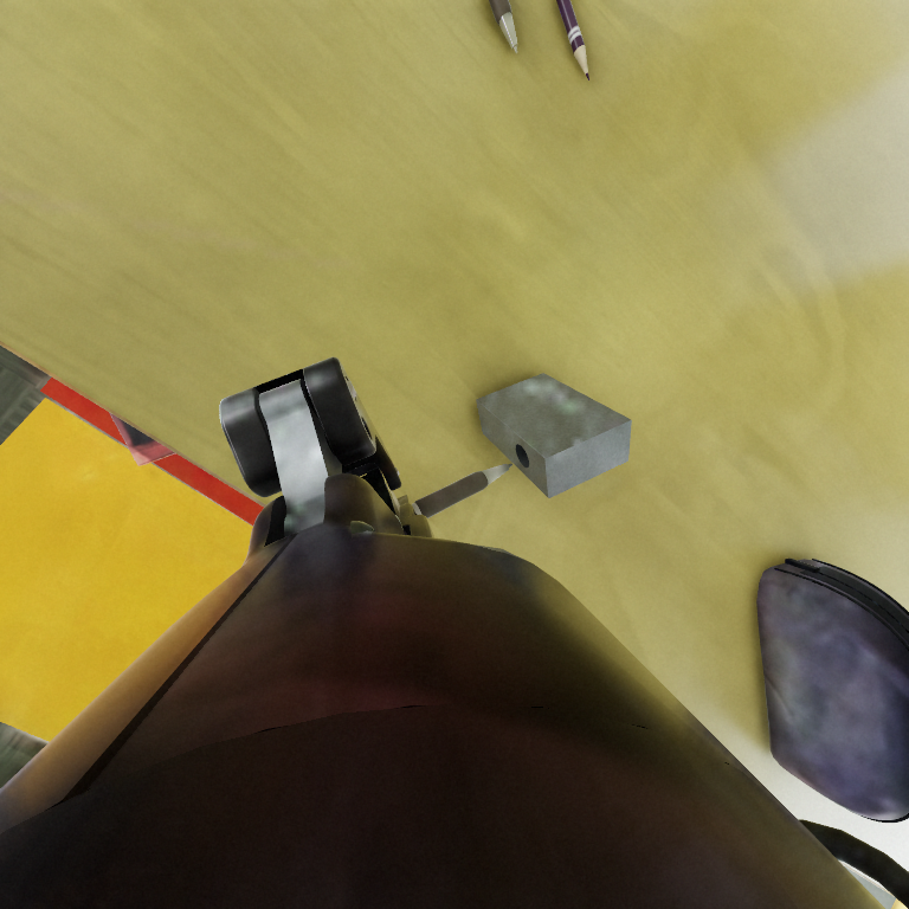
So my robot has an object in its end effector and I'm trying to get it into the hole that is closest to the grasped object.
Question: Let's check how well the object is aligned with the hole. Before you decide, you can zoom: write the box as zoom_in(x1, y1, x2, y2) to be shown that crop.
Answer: zoom_in(430, 410, 550, 530)
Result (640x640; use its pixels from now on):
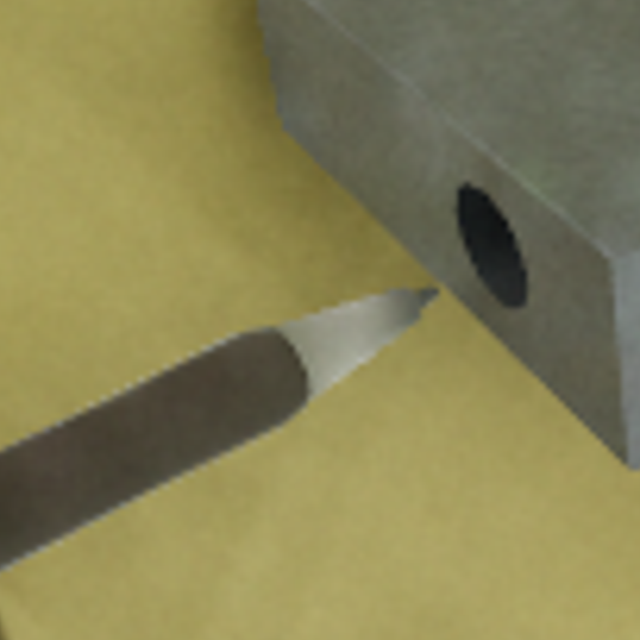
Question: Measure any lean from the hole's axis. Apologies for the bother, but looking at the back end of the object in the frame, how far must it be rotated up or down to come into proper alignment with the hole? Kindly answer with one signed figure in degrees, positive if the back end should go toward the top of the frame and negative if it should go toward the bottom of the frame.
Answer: +2°
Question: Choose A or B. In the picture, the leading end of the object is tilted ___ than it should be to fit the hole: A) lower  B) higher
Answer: B
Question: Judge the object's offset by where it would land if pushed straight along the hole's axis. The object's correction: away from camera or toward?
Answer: Toward the camera.
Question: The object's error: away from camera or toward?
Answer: Away from the camera.
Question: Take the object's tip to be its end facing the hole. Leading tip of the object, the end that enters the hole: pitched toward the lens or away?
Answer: Away
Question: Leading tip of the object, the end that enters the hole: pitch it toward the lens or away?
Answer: Toward the lens
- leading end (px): [435, 291]
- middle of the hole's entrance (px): [491, 246]
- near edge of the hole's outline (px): [514, 236]
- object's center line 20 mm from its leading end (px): [273, 372]
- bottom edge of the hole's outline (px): [519, 309]
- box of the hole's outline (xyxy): [455, 183, 528, 309]
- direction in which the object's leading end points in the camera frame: [0.85, -0.39, 0.35]
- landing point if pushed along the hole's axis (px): [475, 273]
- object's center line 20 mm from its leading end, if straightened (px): [260, 368]
